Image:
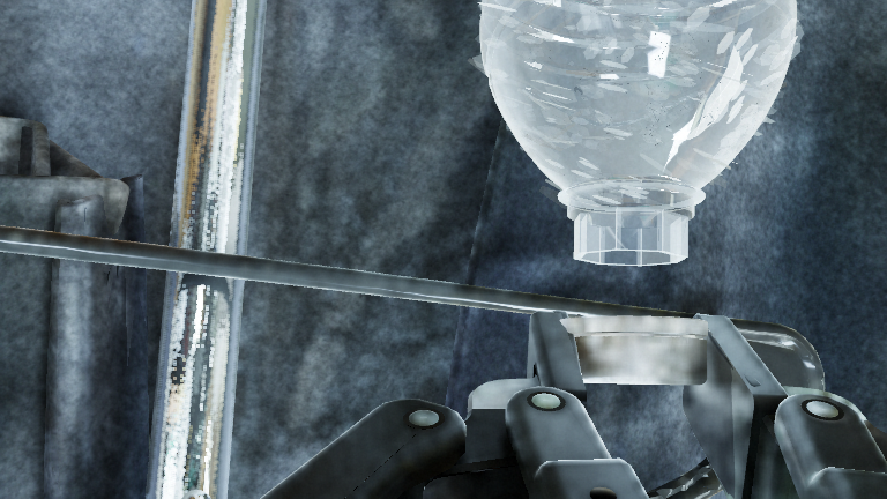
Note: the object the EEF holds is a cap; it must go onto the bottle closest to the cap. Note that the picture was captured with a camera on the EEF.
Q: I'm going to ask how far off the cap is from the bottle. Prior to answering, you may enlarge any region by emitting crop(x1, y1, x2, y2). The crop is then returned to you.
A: crop(520, 160, 770, 410)
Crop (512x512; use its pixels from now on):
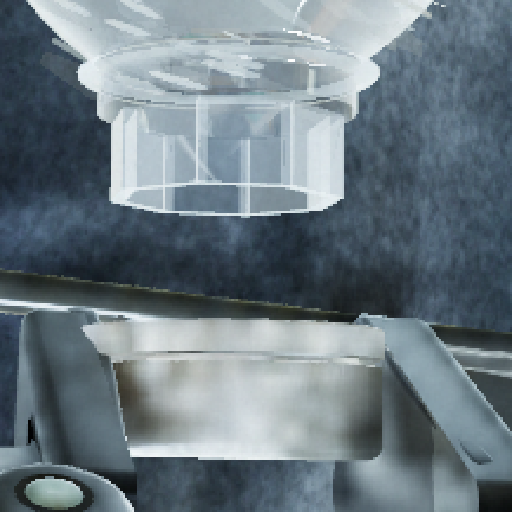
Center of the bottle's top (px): x=224, y=199
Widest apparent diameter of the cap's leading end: 307 px
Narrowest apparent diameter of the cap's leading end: 21 px
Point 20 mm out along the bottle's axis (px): x=221, y=402
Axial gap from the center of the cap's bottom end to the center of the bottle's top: 13.4 mm
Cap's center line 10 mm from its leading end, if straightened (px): x=226, y=436
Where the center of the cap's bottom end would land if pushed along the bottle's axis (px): x=228, y=189

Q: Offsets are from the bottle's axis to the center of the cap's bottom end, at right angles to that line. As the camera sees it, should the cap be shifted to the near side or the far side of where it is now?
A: the far side

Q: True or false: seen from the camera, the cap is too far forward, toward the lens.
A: True

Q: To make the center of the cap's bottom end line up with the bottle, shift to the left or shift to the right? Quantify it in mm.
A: Left, 0.4 mm
